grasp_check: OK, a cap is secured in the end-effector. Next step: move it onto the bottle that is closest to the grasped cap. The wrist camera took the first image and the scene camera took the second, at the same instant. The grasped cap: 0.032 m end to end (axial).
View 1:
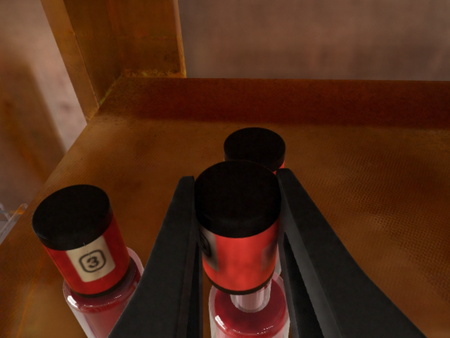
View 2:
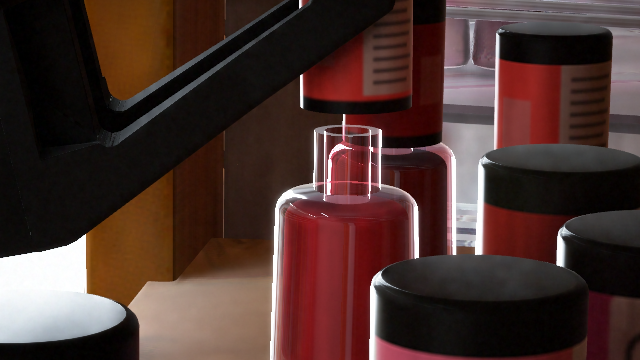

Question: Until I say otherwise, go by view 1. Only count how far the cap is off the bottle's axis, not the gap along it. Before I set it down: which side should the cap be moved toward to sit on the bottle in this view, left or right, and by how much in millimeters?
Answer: Right, 3.4 millimeters

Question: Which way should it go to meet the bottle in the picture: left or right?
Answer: Right

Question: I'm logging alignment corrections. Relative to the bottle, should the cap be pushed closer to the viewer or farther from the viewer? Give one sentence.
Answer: It should be pushed closer to the viewer.

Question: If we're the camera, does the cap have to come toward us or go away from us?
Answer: toward us

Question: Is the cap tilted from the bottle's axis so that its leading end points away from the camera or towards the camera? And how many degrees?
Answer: 1° away

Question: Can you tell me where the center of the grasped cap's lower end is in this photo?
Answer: x=239, y=261

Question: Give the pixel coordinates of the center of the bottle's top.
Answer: x=250, y=274

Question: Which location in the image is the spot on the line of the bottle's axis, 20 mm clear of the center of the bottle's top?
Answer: x=251, y=232

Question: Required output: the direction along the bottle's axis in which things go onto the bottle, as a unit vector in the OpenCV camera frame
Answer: [0.04, 0.76, 0.65]

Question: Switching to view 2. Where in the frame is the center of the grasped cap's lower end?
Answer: x=356, y=105

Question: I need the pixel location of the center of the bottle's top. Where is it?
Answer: x=347, y=130

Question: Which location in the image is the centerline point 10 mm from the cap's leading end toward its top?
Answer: x=356, y=54

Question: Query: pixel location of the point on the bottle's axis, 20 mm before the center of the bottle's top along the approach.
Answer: x=349, y=27

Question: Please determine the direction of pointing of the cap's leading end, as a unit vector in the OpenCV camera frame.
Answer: [0.01, 0.98, 0.19]

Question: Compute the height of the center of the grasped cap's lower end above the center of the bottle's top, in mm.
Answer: 4.3

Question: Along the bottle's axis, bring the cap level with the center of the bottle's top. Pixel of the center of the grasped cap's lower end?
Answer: x=356, y=127

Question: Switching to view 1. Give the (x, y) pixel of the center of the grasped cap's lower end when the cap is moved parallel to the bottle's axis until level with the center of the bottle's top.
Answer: x=239, y=269

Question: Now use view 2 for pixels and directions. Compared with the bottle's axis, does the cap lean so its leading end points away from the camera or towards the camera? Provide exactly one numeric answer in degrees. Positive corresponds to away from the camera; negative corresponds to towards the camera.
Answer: -1

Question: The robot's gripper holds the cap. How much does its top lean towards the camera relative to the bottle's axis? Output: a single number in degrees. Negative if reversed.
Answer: -1
